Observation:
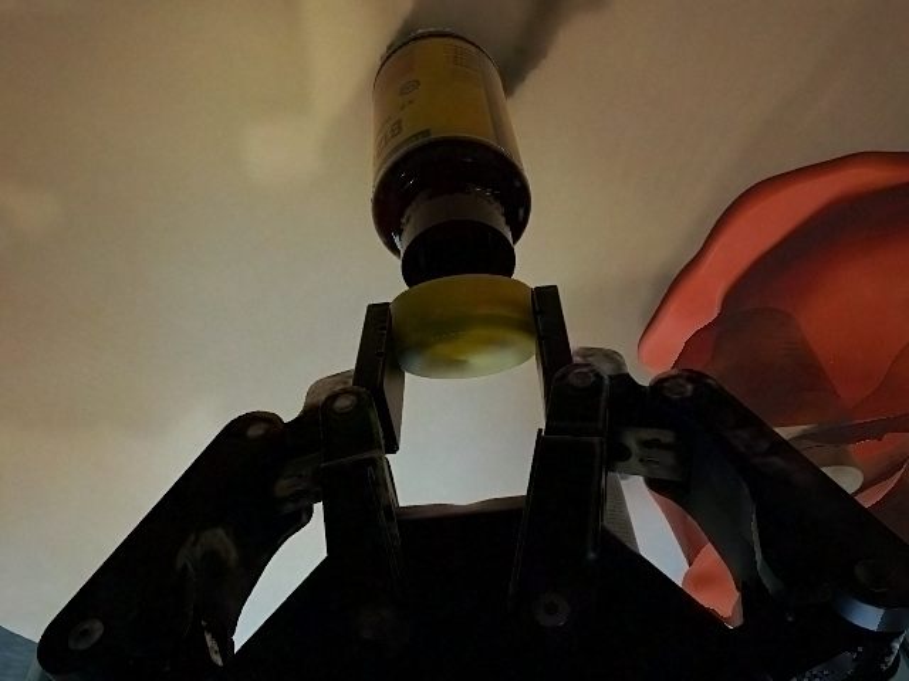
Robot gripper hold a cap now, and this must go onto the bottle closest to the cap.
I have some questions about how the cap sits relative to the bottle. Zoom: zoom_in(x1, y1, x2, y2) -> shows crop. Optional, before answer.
zoom_in(370, 180, 650, 460)
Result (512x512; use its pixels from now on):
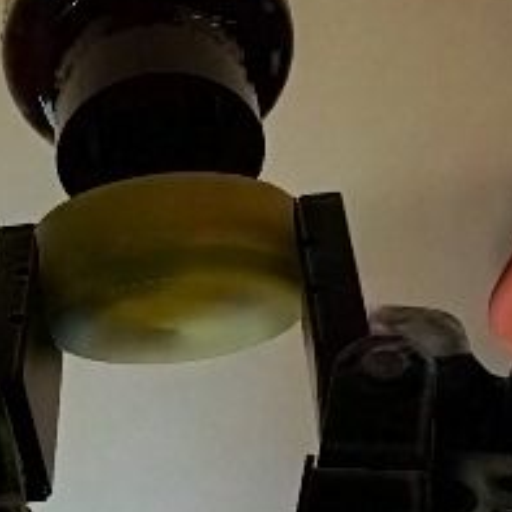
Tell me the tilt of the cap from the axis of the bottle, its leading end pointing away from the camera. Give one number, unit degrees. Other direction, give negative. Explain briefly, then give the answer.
If it were straight, the cap would be seen about 44° from end-on
It's seen about 66° from end-on
Its tail end leans 66 - 44 = 22° away from the camera, so its leading end points toward the camera
Final answer: -22
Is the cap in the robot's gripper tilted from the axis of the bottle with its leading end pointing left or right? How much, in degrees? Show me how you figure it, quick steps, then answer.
Leading end at [166, 233]
10 mm back along its center line: [173, 295]
If it were straight, that would be at [171, 281]
The difference has a component of 0.1 px right
At about 6.92 px/mm, that's 0.1 / 6.92 = 0.0 mm
Its tail end leans asin(0.0 / 10) = 0° that way
Final answer: 0 degrees
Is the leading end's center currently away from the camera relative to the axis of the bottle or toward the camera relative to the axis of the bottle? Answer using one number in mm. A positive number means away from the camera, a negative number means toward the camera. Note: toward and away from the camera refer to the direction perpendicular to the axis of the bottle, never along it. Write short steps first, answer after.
Leading end at [166, 233], bottle at [161, 158]
Gap along the axis ≈ 14.9 mm
Pushed straight on, it lands at [159, 167]
Its miss has a component of 8.9 px away from the camera
Scale that way ≈ 4.88 px/mm
Offset = 8.9 / 4.88 = 1.8 mm
Final answer: 1.8
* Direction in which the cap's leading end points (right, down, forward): [-0.10, -0.93, 0.36]
